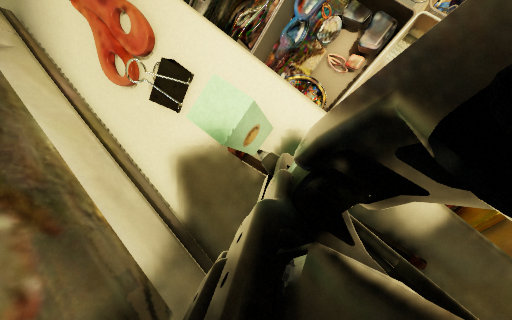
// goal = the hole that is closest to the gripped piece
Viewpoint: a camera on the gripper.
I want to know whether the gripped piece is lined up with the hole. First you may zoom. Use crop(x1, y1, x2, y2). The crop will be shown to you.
crop(220, 100, 320, 200)
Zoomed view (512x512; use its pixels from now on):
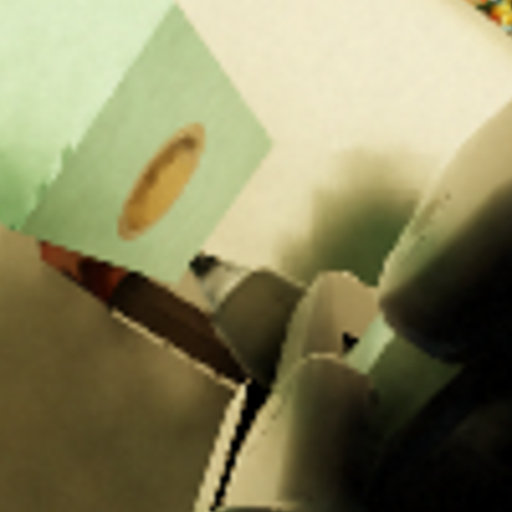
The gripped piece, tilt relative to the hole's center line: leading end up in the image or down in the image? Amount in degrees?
Up, 4°
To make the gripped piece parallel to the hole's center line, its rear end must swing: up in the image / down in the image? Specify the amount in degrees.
Up, 4°
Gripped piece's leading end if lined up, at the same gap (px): x=212, y=218
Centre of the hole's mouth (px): x=162, y=183
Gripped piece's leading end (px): x=195, y=259
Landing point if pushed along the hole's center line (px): x=147, y=224
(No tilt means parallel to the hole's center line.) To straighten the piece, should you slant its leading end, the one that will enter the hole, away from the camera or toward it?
toward
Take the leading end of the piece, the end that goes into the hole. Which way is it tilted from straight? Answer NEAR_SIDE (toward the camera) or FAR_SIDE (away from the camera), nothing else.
FAR_SIDE
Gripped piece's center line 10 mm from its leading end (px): x=253, y=308
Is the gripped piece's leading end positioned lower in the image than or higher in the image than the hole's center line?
Lower
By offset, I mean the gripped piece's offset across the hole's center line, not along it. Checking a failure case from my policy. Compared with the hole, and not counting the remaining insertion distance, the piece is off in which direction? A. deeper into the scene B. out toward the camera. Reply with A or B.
A
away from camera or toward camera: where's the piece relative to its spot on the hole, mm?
away from camera, 4.3 mm
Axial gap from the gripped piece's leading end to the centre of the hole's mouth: 7.6 mm
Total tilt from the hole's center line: 11°
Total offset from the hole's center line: 6.7 mm
